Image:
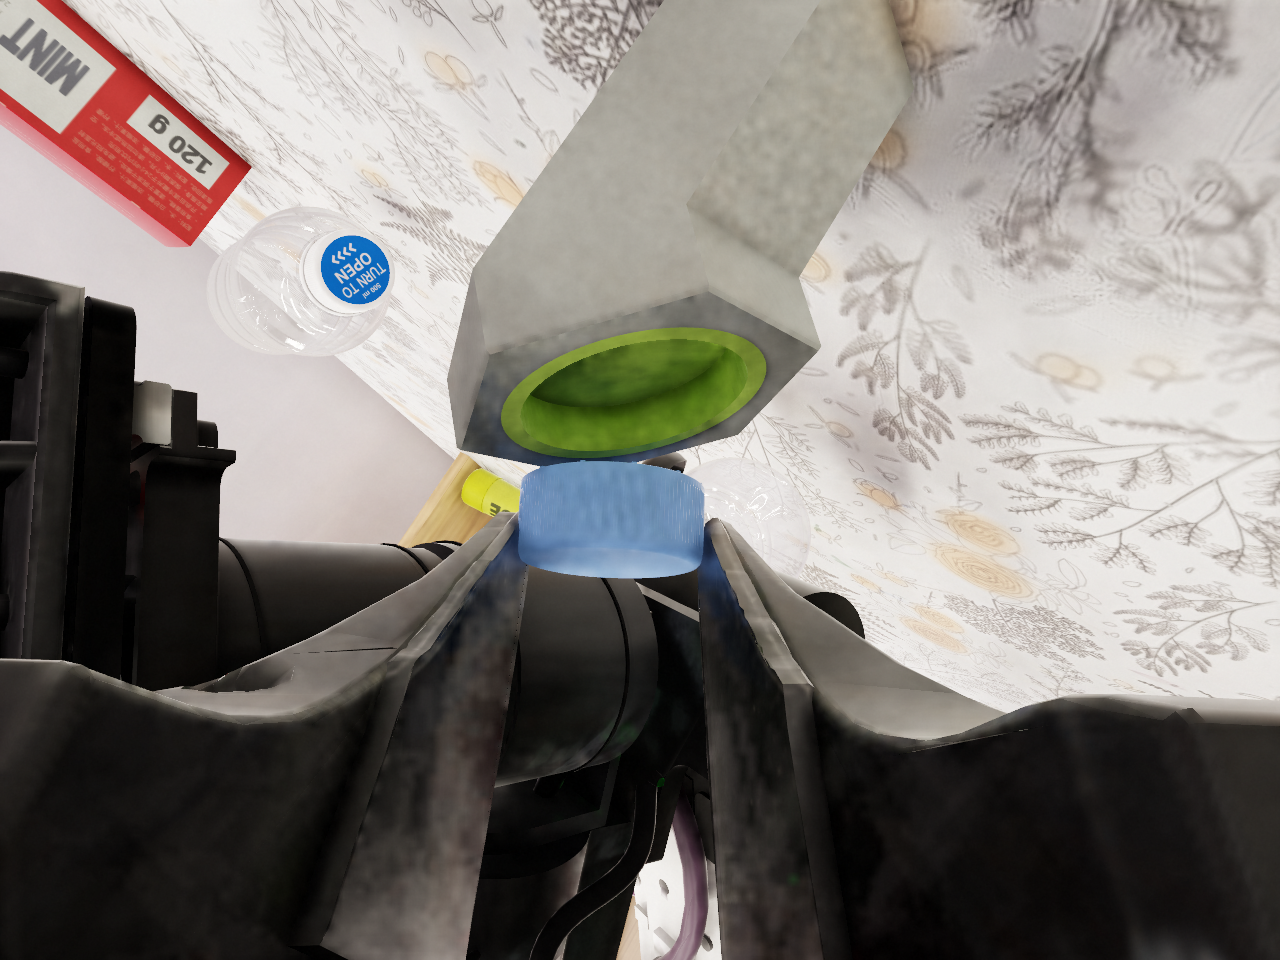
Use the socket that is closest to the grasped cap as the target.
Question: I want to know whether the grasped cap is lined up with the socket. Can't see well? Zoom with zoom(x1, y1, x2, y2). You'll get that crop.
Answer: zoom(450, 200, 860, 610)
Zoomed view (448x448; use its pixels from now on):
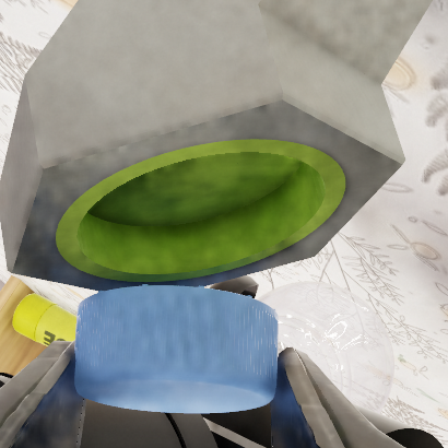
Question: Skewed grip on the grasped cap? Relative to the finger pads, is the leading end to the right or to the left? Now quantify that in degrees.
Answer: 1° right
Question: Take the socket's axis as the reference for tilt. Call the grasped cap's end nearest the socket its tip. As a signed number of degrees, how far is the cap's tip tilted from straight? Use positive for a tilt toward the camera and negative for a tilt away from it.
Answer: +4°
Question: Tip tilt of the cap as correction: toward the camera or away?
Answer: As correction, the tip should be tilted 4° away from the camera.
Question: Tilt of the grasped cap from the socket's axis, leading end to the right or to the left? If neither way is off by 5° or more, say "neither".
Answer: right
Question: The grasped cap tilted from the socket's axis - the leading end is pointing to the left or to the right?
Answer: right
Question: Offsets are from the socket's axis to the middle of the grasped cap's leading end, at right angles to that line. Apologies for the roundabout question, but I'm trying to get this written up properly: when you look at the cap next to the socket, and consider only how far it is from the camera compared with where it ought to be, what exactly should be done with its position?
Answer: Move it closer to the camera
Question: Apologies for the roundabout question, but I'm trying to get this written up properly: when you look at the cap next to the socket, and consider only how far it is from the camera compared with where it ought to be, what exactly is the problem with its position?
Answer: It's too far from the camera
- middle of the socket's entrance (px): (202, 220)
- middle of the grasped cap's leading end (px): (178, 313)
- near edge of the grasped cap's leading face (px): (167, 283)
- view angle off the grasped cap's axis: 75°
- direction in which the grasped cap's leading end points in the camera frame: [0.04, -0.96, 0.28]
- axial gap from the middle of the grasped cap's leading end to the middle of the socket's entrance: 4.2 mm
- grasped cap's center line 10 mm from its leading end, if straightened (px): (190, 371)
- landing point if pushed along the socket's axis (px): (173, 290)
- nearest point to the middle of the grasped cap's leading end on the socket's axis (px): (208, 247)
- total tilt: 15°
